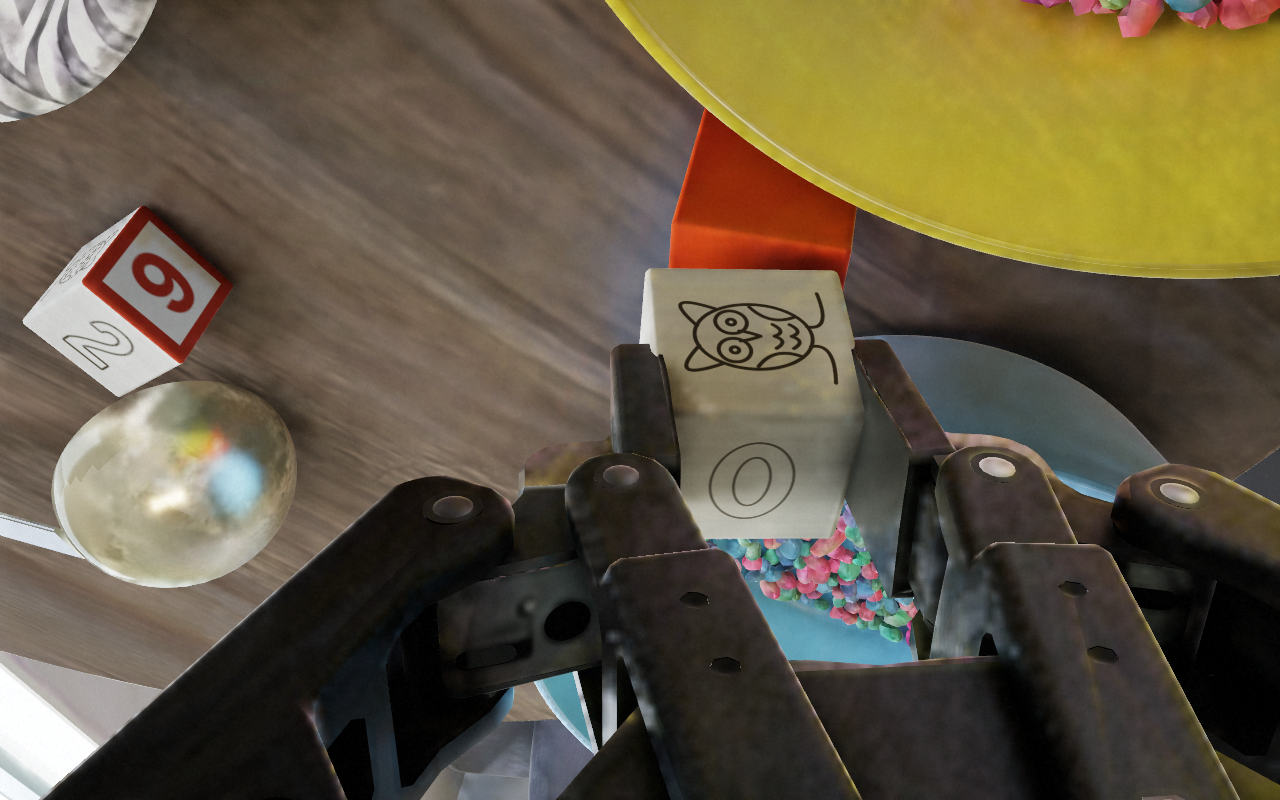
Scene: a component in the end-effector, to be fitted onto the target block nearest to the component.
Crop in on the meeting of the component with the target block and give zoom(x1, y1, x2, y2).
zoom(560, 110, 980, 530)
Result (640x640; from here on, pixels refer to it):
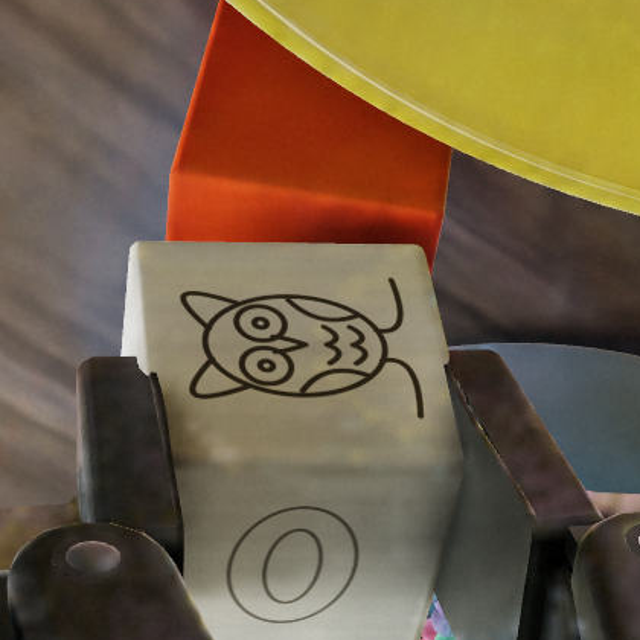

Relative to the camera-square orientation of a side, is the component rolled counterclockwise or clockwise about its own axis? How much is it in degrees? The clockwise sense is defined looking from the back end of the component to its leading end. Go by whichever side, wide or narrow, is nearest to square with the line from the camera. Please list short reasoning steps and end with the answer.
Across its leading end, its midline runs from (121, 342) to (399, 344)
Square to the camera, that would run from (122, 363) to (401, 323)
So it's rolled about 12° clockwise
Answer: Clockwise, 12°

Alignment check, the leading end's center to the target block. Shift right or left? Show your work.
Leading end at (261, 343), target block at (291, 296)
Gap along the axis ≈ 8.0 mm
Pushed straight on, it lands at (271, 293)
Its miss has a component of 20.0 px left
Scale that way ≈ 9.22 px/mm
Offset = 20.0 / 9.22 = 2.2 mm
Answer: Right

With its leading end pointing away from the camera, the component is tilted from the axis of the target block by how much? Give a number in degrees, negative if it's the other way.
0

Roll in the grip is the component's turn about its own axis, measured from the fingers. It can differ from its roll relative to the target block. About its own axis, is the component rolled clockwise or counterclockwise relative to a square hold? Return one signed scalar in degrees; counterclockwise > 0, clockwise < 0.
-1

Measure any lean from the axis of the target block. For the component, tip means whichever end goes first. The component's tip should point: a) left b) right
b
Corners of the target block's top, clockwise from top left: (167, 172), (446, 214), (403, 409), (154, 369)
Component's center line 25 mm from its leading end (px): (286, 528)
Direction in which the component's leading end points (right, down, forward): [-0.05, -0.75, 0.66]
